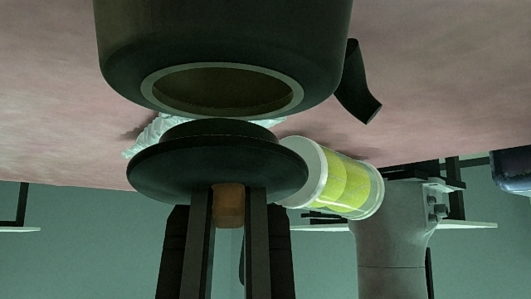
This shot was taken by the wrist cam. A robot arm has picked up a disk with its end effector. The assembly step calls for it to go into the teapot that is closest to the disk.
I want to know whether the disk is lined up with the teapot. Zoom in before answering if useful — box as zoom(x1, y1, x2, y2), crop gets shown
zoom(130, 20, 370, 260)
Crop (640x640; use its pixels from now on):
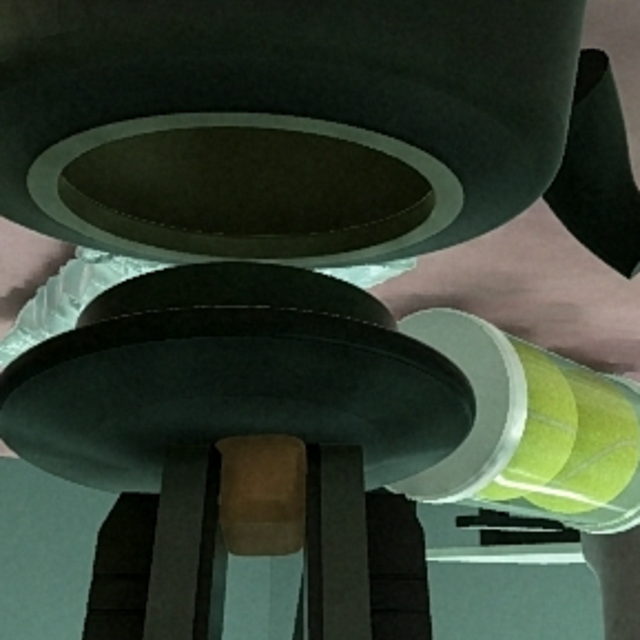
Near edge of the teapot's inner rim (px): [251, 127]
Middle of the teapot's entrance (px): [249, 204]
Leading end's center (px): [239, 339]
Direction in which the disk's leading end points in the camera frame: [-0.04, -0.90, 0.43]
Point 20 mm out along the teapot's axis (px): [245, 348]
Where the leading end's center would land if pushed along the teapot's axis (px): [243, 203]

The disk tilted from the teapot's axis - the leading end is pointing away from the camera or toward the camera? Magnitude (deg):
Away, 13°

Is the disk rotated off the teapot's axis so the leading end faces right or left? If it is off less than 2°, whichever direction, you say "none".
none
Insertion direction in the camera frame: [0.00, -0.98, 0.22]
